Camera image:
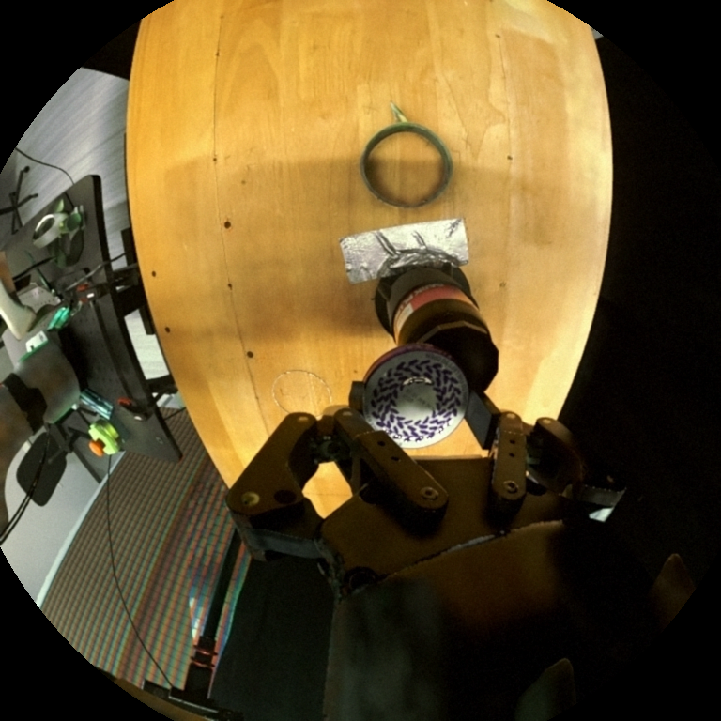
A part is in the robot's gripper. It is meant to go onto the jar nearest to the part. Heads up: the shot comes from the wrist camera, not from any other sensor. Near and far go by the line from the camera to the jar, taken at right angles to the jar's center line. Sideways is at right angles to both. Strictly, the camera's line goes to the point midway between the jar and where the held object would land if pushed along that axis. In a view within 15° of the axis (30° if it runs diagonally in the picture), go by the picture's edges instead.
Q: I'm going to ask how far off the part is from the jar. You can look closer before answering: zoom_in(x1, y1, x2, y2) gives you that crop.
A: zoom_in(280, 210, 560, 490)
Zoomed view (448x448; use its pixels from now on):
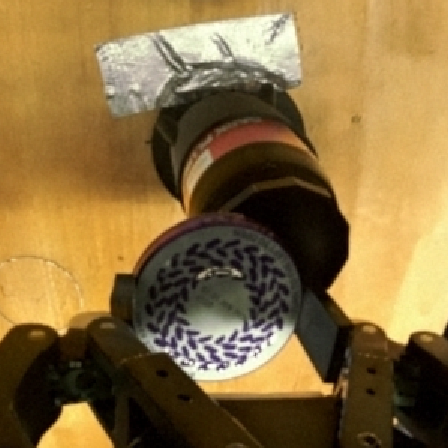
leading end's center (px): (215, 298)
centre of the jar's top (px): (281, 254)
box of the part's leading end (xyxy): [127, 212, 298, 371]
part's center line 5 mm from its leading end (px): (217, 304)
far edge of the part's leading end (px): (238, 366)
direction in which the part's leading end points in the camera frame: [0.02, -0.30, 0.95]
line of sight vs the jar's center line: 35°
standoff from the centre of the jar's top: 13.8 mm
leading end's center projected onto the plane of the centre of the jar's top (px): (211, 277)

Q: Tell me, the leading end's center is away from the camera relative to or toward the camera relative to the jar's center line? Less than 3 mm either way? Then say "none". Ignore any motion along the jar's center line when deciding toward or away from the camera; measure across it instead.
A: none

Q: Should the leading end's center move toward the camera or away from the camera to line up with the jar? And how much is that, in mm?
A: toward, 0.8 mm

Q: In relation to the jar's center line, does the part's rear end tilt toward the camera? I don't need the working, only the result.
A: yes

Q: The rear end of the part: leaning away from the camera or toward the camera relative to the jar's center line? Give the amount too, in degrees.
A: toward, 11°

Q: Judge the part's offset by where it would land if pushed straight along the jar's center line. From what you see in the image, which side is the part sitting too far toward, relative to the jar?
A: The left

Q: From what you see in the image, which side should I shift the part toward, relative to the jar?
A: The right

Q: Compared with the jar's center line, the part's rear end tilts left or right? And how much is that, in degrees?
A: right, 7°
